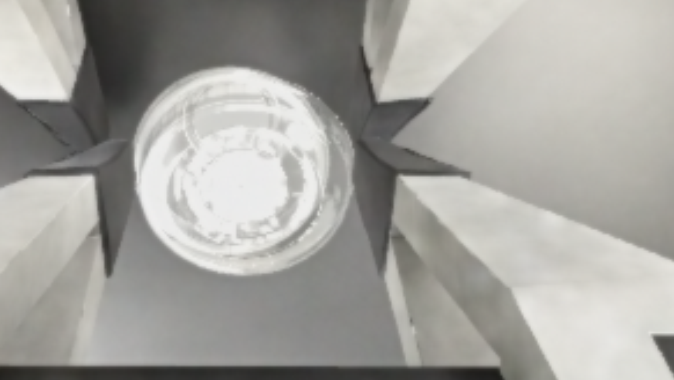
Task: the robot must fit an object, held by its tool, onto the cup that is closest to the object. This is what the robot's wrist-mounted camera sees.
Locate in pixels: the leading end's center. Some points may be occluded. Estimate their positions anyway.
[244, 174]
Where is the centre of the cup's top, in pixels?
[230, 165]
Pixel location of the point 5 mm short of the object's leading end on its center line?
[244, 187]
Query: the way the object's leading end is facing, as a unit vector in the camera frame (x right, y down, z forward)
[0.00, -0.44, 0.90]
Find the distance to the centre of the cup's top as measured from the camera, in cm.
17.4 cm
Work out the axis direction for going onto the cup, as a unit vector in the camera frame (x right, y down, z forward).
[-0.01, -0.23, 0.97]
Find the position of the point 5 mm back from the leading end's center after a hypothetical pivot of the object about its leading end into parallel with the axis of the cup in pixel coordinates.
[244, 183]
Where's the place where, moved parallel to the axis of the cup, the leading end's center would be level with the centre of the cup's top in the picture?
[244, 165]
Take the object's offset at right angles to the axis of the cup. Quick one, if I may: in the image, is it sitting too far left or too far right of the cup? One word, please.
right
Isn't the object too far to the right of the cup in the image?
Yes
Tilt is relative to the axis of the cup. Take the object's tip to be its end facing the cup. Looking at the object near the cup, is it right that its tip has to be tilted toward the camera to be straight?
No
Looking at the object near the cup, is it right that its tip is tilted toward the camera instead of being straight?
Yes
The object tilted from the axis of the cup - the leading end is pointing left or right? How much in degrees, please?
1 degree right
